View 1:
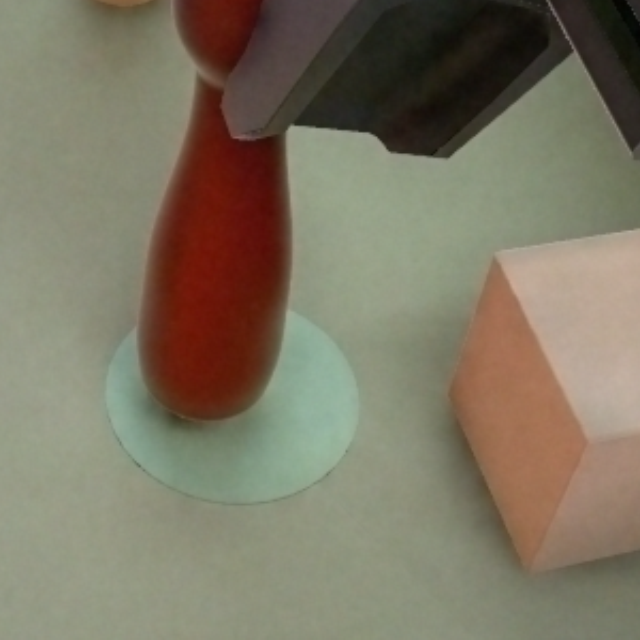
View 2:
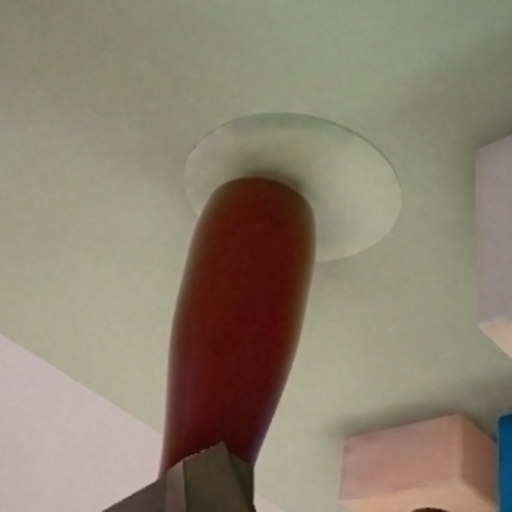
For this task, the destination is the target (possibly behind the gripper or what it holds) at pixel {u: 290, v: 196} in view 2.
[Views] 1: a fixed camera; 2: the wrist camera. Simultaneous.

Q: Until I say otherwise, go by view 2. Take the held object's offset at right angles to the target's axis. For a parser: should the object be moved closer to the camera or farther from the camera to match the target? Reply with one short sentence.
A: It should be moved closer to the camera.

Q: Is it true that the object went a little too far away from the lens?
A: Yes

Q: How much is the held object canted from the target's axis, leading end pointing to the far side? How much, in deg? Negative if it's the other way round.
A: +1.5

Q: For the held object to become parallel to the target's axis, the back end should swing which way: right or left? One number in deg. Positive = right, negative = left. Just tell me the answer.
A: +1.0
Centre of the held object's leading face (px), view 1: (204, 372)
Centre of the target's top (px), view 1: (233, 392)
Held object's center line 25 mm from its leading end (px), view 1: (222, 243)
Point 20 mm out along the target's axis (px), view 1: (249, 297)
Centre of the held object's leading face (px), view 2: (261, 212)
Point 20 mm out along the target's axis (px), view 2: (272, 301)
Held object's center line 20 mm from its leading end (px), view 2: (238, 317)
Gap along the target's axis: 3.1 mm
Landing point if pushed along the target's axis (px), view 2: (264, 197)
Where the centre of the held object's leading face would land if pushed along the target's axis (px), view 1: (202, 386)
